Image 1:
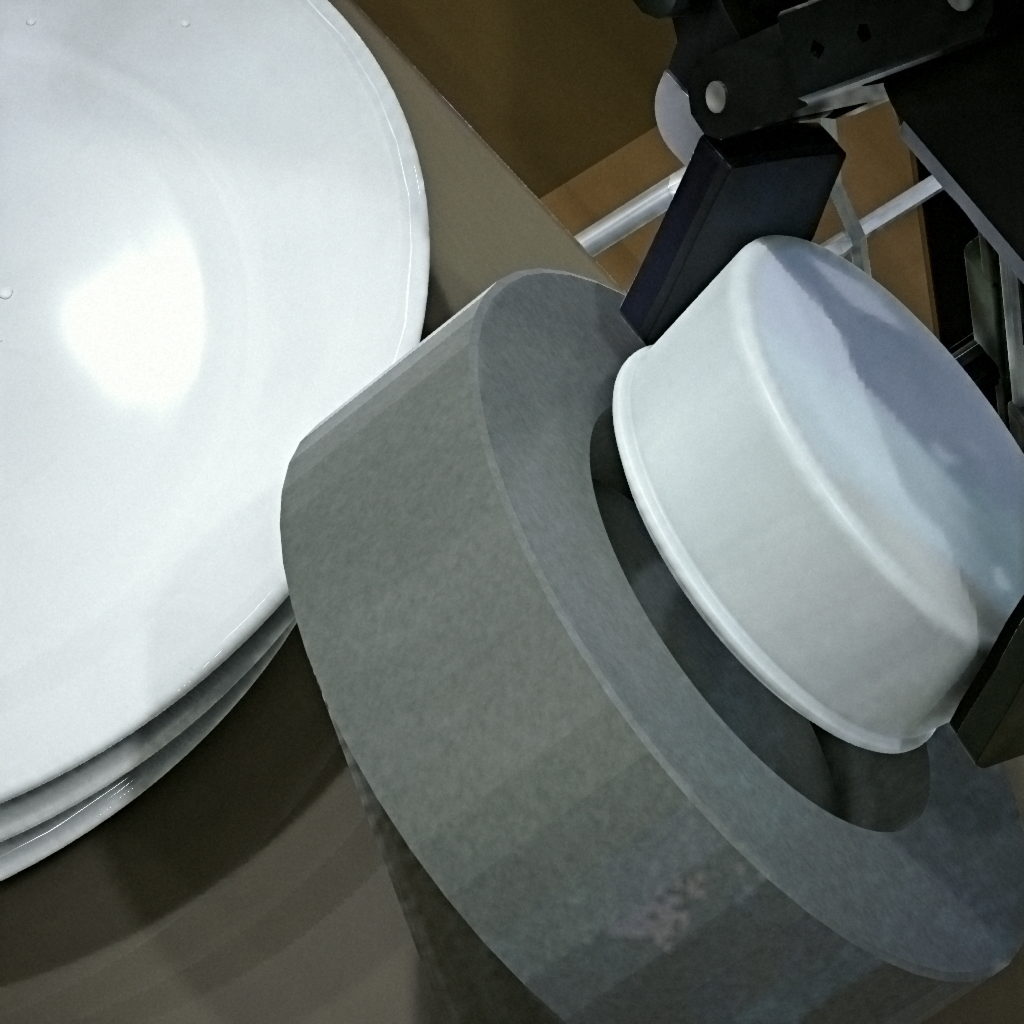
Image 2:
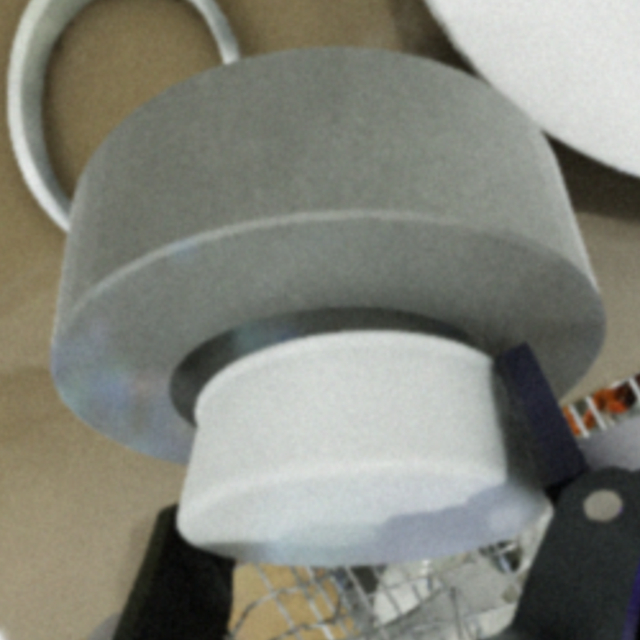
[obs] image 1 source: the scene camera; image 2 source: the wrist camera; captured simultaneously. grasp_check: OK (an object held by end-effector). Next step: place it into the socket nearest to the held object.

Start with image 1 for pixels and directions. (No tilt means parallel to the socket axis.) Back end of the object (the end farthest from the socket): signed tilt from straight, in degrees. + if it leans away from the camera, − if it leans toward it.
-2°

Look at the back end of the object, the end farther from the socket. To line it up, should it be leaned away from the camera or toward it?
Away

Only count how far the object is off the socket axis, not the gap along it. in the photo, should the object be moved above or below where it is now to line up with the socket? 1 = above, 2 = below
2

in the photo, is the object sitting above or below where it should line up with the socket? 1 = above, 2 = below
1
